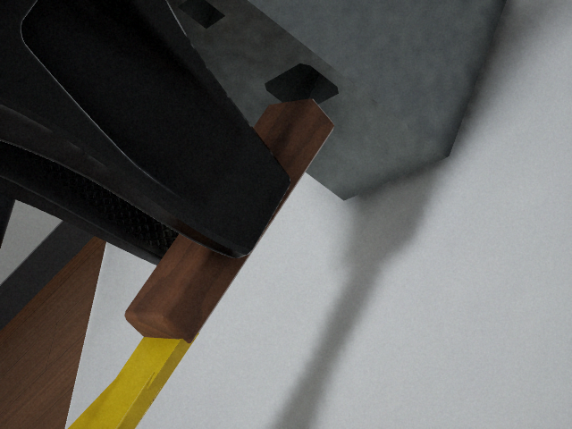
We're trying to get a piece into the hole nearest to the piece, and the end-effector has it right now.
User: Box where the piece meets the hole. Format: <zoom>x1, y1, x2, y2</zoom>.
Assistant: <zoom>100, 20, 450, 370</zoom>
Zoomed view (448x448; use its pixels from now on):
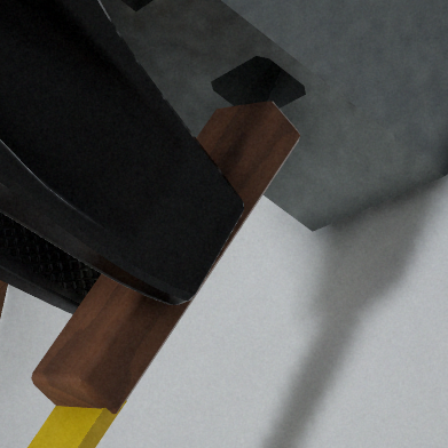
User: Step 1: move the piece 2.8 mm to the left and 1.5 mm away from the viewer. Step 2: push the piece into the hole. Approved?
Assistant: No. Tilt the piece's tail end 9 degrees to the right and 4 degrees toward the viewer, pivoting on its leading end. Twist it 10 degrees anticlockwise, as seen from its tail end. Then make that move, and push it straight in.
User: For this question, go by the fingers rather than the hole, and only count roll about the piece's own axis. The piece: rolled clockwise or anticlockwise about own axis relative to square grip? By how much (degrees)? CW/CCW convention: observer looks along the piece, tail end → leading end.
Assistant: 12 degrees clockwise
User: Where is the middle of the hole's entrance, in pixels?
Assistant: [257, 88]
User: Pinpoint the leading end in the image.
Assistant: [261, 118]
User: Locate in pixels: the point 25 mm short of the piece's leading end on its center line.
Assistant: [188, 226]
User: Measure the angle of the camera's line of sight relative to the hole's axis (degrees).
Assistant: 56
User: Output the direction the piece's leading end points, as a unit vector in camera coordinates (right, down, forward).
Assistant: [0.50, -0.75, 0.43]
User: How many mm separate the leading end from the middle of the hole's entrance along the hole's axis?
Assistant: 6.7 mm
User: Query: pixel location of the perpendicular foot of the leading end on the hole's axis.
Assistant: [244, 116]
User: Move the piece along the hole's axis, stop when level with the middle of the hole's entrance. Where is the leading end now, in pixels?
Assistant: [274, 89]
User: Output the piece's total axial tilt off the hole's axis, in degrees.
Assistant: 10
